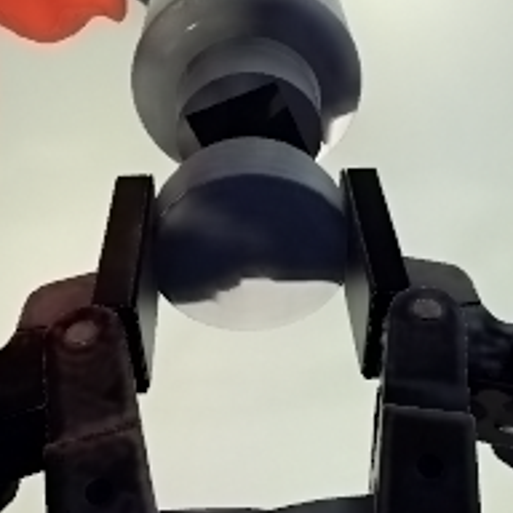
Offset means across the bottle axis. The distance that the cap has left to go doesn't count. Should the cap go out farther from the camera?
No
